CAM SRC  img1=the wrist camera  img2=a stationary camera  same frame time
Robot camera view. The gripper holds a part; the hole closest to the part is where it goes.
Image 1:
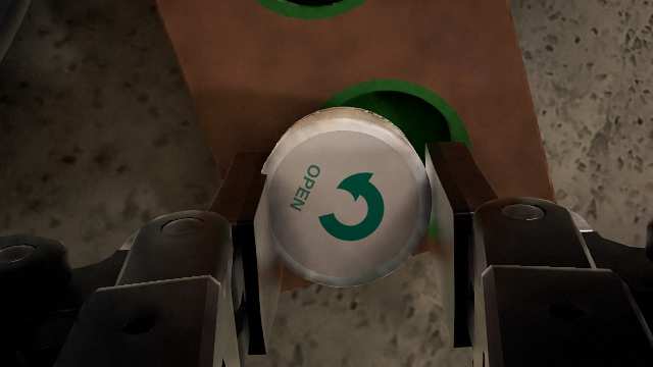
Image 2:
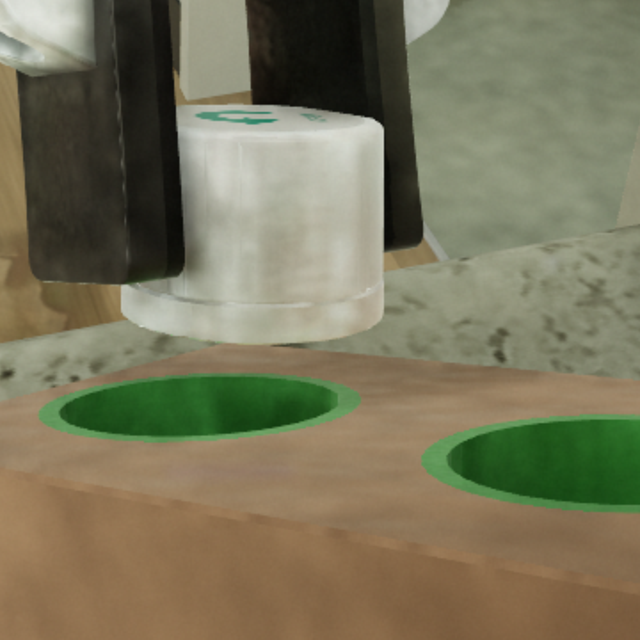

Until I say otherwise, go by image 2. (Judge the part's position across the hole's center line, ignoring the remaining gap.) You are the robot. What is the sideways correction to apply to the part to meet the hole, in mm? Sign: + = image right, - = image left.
-6.5 mm
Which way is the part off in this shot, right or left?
It's off to the right.
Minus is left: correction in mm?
-6.5 mm
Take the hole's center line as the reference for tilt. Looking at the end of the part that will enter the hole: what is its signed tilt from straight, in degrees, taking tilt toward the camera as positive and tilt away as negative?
-5°
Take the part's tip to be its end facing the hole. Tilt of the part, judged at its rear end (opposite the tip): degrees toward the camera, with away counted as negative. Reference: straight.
5°
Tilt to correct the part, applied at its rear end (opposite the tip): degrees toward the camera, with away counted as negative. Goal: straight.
-5°
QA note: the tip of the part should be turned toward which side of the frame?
Right
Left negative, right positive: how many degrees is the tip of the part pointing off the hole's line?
-4°
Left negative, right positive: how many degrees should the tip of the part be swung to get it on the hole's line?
4°
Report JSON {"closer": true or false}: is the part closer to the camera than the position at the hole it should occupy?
{"closer": false}
